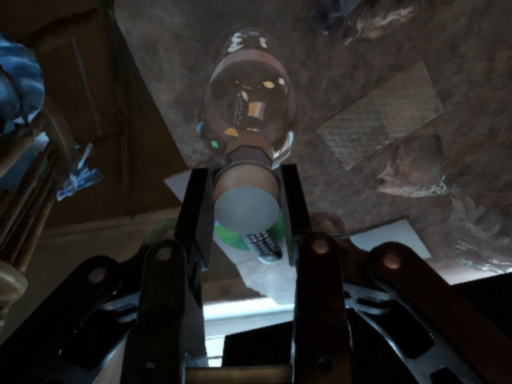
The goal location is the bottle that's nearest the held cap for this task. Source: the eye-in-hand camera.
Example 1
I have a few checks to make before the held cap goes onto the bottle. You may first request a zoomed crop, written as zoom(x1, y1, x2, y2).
zoom(180, 100, 300, 220)
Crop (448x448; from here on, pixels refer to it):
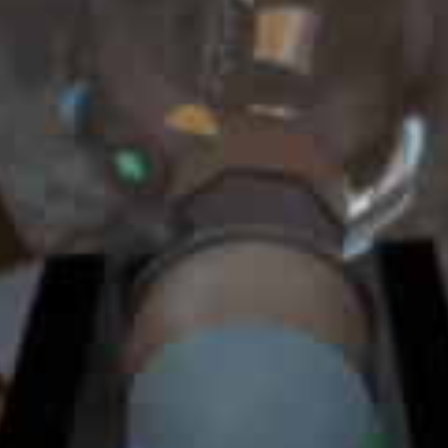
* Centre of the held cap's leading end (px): (252, 331)
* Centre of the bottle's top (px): (254, 246)
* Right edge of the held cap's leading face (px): (378, 335)
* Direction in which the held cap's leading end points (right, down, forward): [0.00, -0.63, 0.78]
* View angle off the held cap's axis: 38°
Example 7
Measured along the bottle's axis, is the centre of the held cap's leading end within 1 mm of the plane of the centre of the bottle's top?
No
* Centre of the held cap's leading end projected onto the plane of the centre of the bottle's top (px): (254, 266)
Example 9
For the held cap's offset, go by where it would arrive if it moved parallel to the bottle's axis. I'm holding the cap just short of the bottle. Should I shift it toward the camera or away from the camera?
I should shift it toward the camera.
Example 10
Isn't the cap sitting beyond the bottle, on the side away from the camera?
Yes
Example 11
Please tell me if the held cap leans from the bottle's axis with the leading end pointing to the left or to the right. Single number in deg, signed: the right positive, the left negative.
0
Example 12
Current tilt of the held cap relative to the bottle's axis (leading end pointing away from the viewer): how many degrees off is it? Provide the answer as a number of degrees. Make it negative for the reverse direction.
1
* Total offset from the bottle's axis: 3 mm
